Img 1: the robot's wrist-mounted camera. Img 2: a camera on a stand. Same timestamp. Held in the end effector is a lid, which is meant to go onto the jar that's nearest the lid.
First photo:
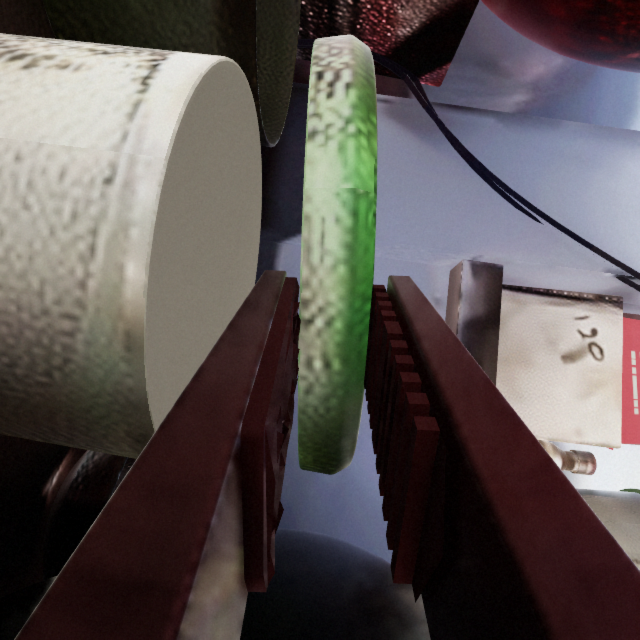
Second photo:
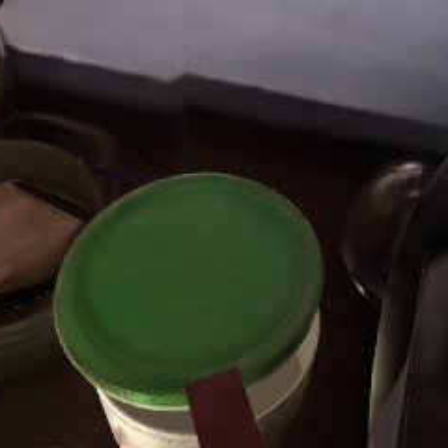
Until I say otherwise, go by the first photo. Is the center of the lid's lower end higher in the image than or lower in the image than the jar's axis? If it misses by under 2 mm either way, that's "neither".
Higher

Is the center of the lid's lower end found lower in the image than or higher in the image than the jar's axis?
Higher

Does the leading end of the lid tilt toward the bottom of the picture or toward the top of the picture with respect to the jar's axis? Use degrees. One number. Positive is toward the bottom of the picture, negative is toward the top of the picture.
6

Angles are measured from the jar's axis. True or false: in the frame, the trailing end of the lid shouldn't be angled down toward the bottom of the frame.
False

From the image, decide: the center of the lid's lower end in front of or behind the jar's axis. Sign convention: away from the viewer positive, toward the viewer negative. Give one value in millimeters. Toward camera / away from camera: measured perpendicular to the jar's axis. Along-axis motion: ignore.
5

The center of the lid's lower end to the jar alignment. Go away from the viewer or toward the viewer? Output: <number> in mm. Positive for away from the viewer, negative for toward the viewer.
-5

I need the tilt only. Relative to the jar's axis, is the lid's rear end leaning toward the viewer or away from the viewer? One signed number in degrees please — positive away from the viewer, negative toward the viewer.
1
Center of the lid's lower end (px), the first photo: (309, 267)
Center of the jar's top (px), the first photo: (225, 272)
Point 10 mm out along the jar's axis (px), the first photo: (258, 277)
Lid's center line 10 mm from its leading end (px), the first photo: (341, 268)
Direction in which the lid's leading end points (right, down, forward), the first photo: [-1.00, -0.04, 0.00]
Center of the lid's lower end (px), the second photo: (194, 286)
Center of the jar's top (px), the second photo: (206, 320)
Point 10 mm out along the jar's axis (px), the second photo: (205, 310)
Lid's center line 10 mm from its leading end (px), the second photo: (191, 274)
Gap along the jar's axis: 25 mm
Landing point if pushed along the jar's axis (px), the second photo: (195, 312)
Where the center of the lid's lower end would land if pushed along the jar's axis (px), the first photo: (231, 256)

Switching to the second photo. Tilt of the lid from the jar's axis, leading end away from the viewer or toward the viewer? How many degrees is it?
Toward, 2°

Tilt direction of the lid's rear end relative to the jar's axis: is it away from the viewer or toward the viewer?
Away
